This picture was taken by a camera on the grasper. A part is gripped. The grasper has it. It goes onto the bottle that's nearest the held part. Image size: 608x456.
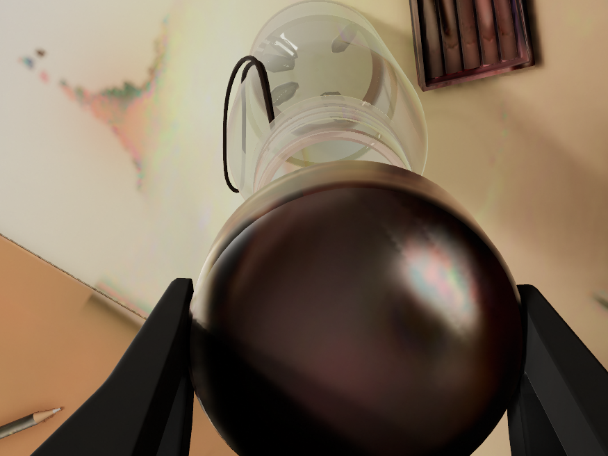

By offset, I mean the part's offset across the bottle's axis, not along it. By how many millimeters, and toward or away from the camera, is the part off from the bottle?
14.2 mm toward the camera.
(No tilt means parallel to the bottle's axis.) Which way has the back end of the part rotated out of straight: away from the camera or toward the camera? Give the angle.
Toward the camera, 4°
